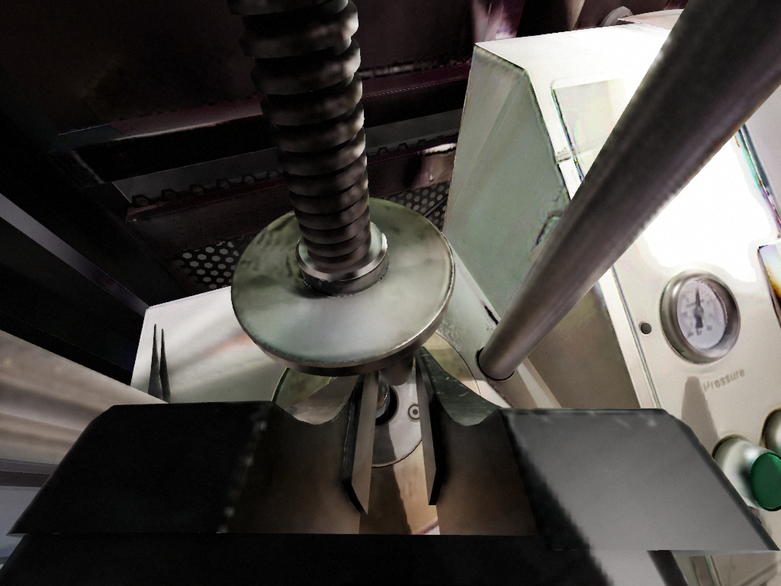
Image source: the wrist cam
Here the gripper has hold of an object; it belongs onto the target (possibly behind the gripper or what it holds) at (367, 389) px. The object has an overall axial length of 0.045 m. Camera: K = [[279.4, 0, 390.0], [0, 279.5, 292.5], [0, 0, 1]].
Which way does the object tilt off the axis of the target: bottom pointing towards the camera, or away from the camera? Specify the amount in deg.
Away, 5°
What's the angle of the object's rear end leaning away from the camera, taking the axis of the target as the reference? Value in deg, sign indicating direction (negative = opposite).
-5
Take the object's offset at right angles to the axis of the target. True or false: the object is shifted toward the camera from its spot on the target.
False
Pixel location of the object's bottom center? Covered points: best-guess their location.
(395, 369)
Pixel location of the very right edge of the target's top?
(388, 386)
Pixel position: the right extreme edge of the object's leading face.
(411, 367)
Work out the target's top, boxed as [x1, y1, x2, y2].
[346, 369, 388, 412]
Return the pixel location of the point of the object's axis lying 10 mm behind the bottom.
(395, 364)
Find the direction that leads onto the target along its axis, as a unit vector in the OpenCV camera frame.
[0.01, 0.59, 0.80]
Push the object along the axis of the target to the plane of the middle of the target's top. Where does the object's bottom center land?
(395, 376)
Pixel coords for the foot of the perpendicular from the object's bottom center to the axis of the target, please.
(366, 383)
